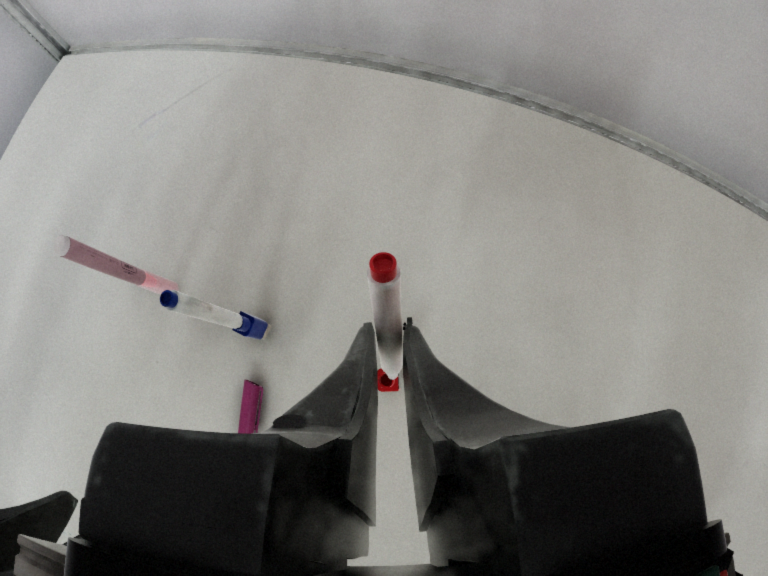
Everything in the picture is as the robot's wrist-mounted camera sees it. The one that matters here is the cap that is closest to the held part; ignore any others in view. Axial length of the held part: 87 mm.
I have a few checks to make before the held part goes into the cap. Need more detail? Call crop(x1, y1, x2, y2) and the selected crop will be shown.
crop(340, 320, 440, 420)
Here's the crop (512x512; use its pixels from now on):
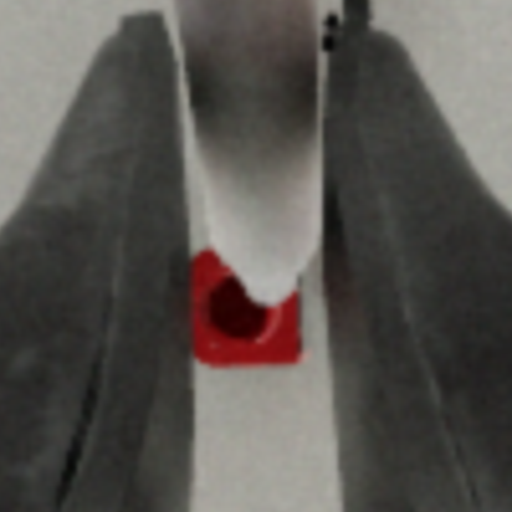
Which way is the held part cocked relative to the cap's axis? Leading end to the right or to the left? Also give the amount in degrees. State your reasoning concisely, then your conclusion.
Leading end at [270, 295]
50 mm back along its center line: [247, 32]
If it were straight, that would be at [214, 302]
The difference has a component of 28.8 px to the right
At about 14.88 px/mm, that's 28.8 / 14.88 = 1.9 mm
Its back end leans asin(1.9 / 50) = 2° that way, so its leading end points to the left
Answer: Left, 2 deg
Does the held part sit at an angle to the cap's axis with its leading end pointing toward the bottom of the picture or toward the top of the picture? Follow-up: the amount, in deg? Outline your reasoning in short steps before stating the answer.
Leading end at [270, 295]
50 mm back along its center line: [247, 32]
If it were straight, that would be at [214, 302]
The difference has a component of 272.9 px toward the top of the picture
At about 14.86 px/mm, that's 272.9 / 14.86 = 18.4 mm
Its back end leans asin(18.4 / 50) = 22° that way, so its leading end points toward the bottom of the picture
Answer: Down, 22 deg
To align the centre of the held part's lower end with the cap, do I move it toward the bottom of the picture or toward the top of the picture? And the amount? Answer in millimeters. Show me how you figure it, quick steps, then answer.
Leading end at [270, 295], cap at [231, 308]
Gap along the axis ≈ 30.0 mm
Pushed straight in, it lands at [292, 292]
Its miss has a component of 15.9 px toward the top of the picture
Scale that way ≈ 9.46 px/mm
Offset = 15.9 / 9.46 = 1.7 mm
Answer: Down, 1.7 mm
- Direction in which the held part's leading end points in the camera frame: [0.05, 0.56, 0.83]
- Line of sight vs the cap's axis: 5 deg
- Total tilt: 22 deg
